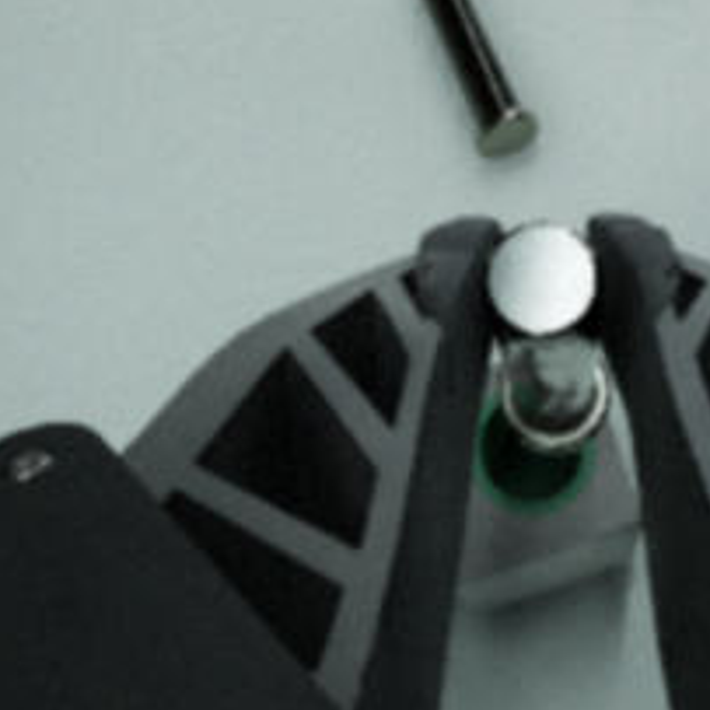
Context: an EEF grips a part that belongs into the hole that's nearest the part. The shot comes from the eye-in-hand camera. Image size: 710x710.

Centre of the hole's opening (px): (531, 445)
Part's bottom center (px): (554, 393)
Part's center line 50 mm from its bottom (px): (544, 300)
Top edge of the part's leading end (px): (553, 335)
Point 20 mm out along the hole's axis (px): (527, 414)

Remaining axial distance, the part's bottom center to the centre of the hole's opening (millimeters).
Hard to tell when looking along the axis: about 27 to 47 mm. A look from the side would help.
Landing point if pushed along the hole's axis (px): (556, 446)
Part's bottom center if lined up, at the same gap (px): (524, 392)

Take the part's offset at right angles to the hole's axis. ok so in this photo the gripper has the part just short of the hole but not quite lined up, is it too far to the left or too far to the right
too far to the right

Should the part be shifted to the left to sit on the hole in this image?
Yes

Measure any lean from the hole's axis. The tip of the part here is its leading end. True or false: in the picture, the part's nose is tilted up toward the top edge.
True

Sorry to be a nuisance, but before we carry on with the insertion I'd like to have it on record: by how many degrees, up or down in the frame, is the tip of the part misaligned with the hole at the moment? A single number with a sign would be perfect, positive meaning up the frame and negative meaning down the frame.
+5°
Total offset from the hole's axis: 4.3 mm
